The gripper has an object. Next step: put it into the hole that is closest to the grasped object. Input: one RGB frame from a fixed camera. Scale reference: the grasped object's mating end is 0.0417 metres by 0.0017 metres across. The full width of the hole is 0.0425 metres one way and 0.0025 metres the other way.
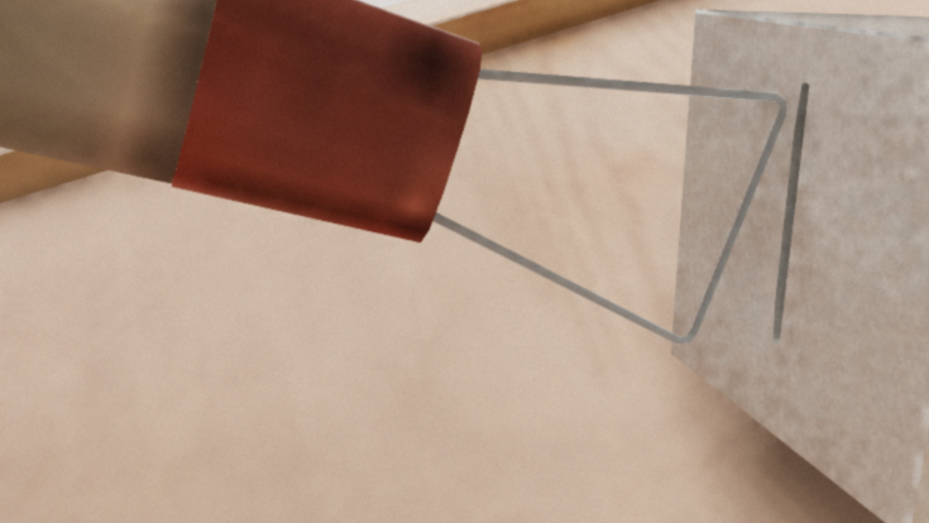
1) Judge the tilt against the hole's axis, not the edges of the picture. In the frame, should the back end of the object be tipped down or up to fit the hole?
down
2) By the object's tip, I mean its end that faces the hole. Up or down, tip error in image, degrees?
Down 17°
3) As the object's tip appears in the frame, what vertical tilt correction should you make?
Tip tilted up
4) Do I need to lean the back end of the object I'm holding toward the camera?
No.
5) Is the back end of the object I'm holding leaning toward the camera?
Yes.
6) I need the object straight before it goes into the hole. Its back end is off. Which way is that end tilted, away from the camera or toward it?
Toward the camera.
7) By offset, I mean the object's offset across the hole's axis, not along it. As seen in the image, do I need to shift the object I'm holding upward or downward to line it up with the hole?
upward
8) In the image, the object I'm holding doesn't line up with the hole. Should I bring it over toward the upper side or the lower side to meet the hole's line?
upper
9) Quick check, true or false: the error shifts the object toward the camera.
False
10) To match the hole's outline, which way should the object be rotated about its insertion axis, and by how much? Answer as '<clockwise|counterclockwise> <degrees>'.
counterclockwise 3
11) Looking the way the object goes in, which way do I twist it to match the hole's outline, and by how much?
Counterclockwise, 3°
